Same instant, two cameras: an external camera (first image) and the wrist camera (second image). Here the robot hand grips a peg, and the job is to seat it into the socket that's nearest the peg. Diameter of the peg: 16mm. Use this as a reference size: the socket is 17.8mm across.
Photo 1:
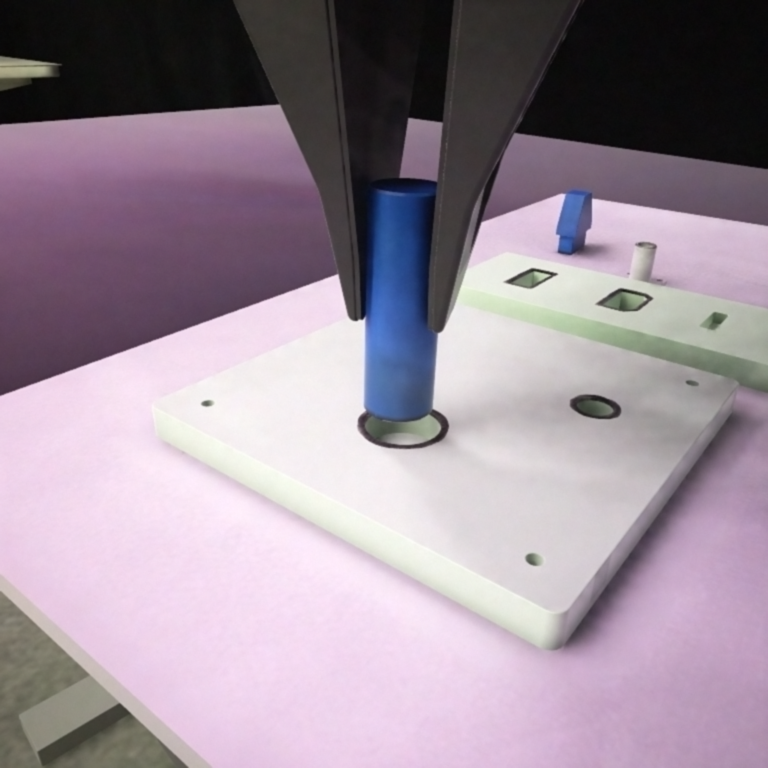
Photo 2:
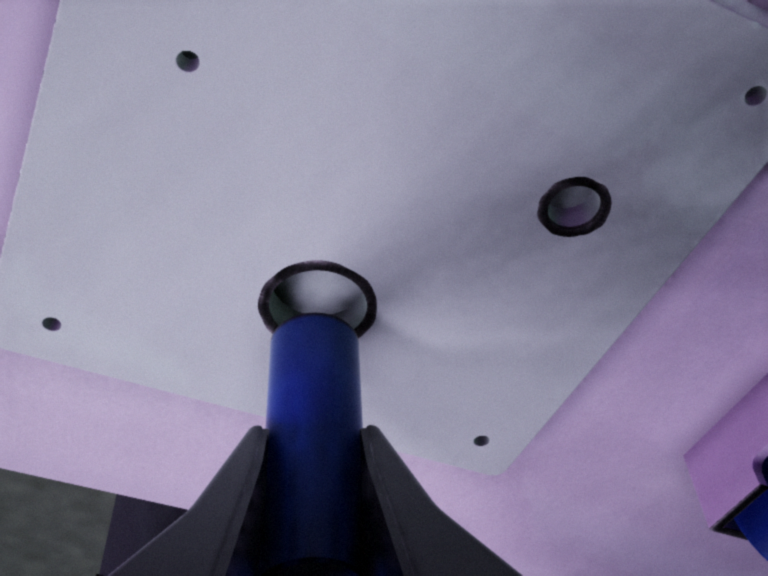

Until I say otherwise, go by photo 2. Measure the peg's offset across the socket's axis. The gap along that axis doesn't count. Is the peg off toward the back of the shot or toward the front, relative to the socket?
Toward the back
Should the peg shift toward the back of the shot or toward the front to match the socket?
Toward the front
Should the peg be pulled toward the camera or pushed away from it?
pulled
